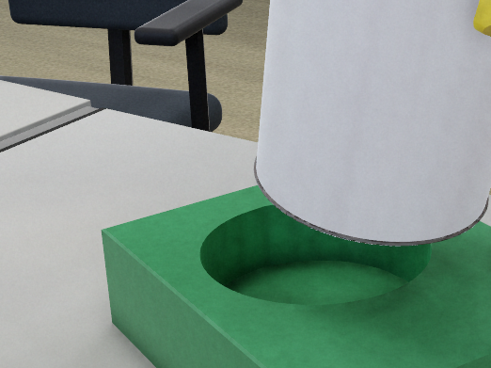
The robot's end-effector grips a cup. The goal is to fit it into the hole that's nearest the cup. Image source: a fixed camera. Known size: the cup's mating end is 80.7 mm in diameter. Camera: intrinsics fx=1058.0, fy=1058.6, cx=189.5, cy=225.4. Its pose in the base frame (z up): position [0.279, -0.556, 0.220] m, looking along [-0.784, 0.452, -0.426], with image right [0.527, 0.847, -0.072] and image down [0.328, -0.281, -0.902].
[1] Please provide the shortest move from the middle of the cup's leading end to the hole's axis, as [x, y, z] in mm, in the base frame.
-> [-21.6, -7.7, 0.0]

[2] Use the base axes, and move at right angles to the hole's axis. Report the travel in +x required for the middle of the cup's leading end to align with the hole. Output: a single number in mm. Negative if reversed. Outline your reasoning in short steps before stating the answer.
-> Move right ≈ -19.6 mm, along [0.63, 0.78, 0.00]
Move away from the camera ≈ 12.0 mm, along [-0.78, 0.63, 0.00]
x: -19.6 × 0.63 + 12.0 × -0.78 = -21.7 mm
=> -21.7

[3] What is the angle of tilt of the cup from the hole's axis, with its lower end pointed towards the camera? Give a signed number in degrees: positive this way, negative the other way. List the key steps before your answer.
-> If it were straight, the cup would be seen about 67° from end-on
It's seen about 60° from end-on
Its top leans 67 - 60 = 7° towards the camera, so its lower end points away from the camera
=> -7

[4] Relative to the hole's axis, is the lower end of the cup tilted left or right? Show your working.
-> Lower end at [369, 183]
50 mm back along its center line: [394, 48]
If it were straight, that would be at [369, 40]
The difference has a component of 24.5 px right
At about 3.17 px/mm, that's 24.5 / 3.17 = 7.7 mm
Its top leans asin(7.7 / 50) = 9° that way, so its lower end points left
=> Left

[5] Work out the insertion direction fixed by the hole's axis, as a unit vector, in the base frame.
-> [0.00, 0.00, -1.00]

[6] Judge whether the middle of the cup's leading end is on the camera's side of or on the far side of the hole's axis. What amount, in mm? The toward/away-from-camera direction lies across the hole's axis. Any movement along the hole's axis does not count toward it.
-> Camera's side, 12.0 mm

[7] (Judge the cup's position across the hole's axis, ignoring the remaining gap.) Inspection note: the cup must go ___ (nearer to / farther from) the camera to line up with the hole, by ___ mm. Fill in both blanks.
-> Farther from, 12.0 mm

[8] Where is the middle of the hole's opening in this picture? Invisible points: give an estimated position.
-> [314, 247]

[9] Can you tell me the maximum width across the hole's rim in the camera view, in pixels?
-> 230 px

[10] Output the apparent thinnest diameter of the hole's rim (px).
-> 104 px

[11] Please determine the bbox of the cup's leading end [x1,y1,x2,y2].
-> [254, 127, 486, 249]

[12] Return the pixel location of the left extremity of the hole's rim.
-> [199, 248]

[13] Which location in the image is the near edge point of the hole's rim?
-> [312, 304]

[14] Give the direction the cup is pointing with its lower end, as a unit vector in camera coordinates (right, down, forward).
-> [-0.07, 0.83, 0.55]

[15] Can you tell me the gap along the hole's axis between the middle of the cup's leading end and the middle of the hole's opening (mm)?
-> 30.5 mm

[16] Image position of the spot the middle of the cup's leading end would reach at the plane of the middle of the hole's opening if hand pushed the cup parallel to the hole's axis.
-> [369, 261]

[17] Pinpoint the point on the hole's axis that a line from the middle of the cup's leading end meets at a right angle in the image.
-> [312, 170]
